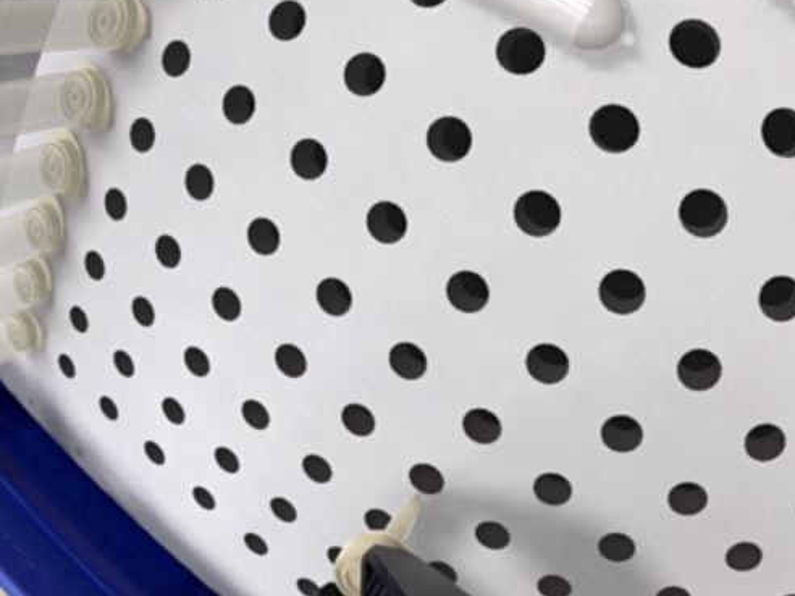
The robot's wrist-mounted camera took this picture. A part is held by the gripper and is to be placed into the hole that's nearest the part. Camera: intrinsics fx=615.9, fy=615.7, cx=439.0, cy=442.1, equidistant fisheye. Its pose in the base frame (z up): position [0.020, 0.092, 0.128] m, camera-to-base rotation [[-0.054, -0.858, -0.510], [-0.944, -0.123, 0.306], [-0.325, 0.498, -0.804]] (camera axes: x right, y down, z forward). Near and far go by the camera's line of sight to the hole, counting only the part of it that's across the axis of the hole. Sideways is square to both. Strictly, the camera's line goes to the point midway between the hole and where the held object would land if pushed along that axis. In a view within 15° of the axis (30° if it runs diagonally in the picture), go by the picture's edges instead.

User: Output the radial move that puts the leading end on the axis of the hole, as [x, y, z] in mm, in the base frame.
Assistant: [2.6, -0.9, 0.0]

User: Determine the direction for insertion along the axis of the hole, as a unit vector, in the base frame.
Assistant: [0.00, 0.00, -1.00]

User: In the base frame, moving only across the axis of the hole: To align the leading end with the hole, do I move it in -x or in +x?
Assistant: +x

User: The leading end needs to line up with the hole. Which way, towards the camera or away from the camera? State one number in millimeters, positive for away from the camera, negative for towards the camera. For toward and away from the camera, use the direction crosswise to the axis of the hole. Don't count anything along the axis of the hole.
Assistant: -3

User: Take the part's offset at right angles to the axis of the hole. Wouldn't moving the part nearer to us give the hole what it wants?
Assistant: Yes
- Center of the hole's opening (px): (426, 479)
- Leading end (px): (420, 492)
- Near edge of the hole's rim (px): (434, 466)
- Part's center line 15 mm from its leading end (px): (401, 523)
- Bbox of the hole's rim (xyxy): [408, 462, 444, 494]
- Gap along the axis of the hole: 3 mm
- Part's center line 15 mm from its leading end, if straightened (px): (399, 525)
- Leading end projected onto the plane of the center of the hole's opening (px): (423, 486)
